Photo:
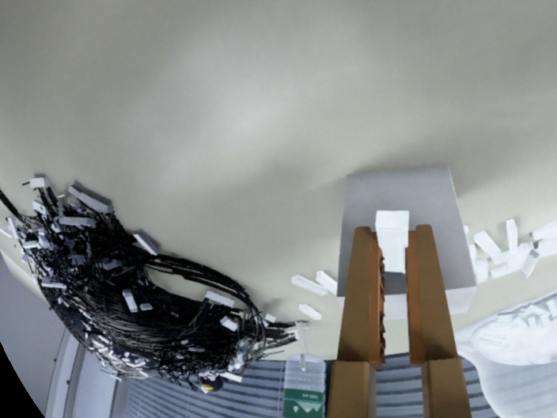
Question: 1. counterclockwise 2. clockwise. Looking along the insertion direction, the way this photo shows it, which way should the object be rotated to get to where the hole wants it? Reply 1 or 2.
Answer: 1
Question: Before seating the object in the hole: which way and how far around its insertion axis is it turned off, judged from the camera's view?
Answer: clockwise 6.5°
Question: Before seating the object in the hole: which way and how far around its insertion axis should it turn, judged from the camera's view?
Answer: counterclockwise 6.5°
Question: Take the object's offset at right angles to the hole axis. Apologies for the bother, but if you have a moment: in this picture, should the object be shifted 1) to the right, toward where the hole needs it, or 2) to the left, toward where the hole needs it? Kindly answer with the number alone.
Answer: 2
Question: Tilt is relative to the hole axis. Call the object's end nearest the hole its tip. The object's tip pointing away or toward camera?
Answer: away
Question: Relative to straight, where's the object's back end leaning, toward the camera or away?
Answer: It's leaning toward the camera.
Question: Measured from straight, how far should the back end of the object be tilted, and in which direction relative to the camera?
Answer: 8.1°, away from the camera
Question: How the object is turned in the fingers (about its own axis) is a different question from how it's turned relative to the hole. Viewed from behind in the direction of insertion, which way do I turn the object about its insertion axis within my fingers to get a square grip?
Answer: Anticlockwise
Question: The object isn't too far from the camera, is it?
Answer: No, it isn't.
